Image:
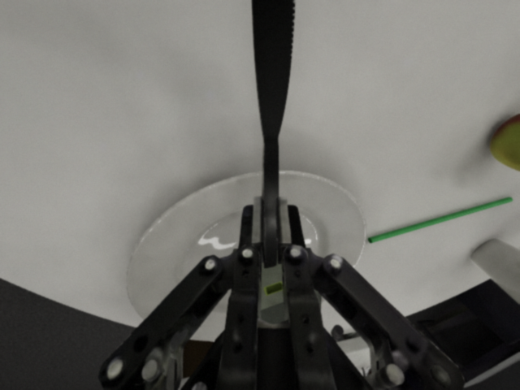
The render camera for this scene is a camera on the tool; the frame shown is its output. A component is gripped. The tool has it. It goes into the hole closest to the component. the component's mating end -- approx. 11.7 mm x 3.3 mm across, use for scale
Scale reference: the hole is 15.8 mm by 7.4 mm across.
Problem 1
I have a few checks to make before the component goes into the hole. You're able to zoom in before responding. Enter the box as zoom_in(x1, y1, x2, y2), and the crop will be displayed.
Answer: zoom_in(230, 220, 330, 320)
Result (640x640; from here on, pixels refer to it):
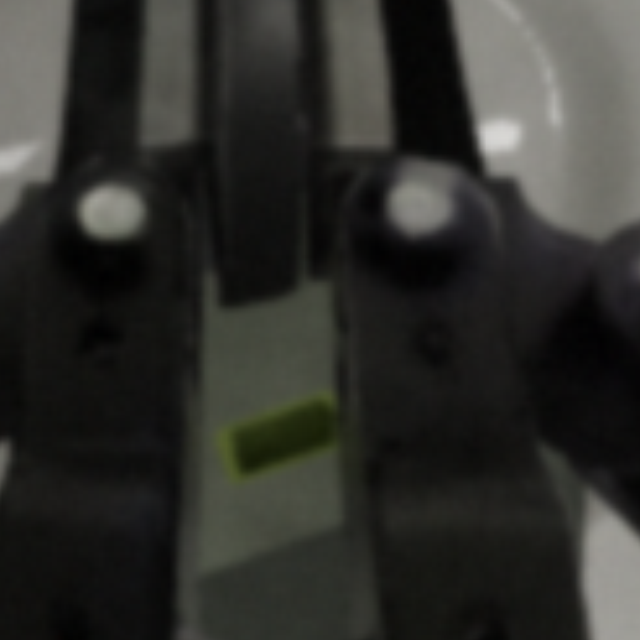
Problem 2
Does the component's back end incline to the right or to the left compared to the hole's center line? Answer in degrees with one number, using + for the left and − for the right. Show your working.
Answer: Leading end at (255, 293)
50 mm back along its center line: (256, 23)
If it were straight, that would be at (203, 19)
The difference has a component of 51.4 px to the right
At about 8.97 px/mm, that's 51.4 / 8.97 = 5.7 mm
Its back end leans asin(5.7 / 50) = 7° that way, so its leading end points to the left
=> -7
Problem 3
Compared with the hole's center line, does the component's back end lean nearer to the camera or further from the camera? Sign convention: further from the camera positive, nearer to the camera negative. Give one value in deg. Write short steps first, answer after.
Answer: If it were straight, the component would be seen about 36° from end-on
It's seen about 35° from end-on
Its back end leans 36 - 35 = 1° nearer to the camera, so its leading end points further from the camera
=> -1
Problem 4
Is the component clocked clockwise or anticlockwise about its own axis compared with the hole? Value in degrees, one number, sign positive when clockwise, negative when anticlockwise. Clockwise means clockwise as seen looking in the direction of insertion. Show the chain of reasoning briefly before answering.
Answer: Across its leading end, its midline runs from (215, 302) to (296, 283)
Matched to the hole, that would run from (215, 303) to (295, 282)
So it's rolled about 2° clockwise
=> 2
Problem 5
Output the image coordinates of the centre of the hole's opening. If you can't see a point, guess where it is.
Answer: (284, 436)
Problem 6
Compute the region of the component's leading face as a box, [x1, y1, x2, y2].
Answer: [212, 274, 299, 312]
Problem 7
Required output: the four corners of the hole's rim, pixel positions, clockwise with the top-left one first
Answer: (226, 432), (325, 397), (343, 440), (241, 476)
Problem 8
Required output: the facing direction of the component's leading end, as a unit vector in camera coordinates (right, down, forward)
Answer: [0.03, 0.80, 0.60]
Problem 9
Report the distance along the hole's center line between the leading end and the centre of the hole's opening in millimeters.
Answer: 34.4 mm
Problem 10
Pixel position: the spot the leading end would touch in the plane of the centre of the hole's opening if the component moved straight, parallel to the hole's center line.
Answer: (283, 435)
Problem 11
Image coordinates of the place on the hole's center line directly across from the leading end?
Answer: (256, 293)
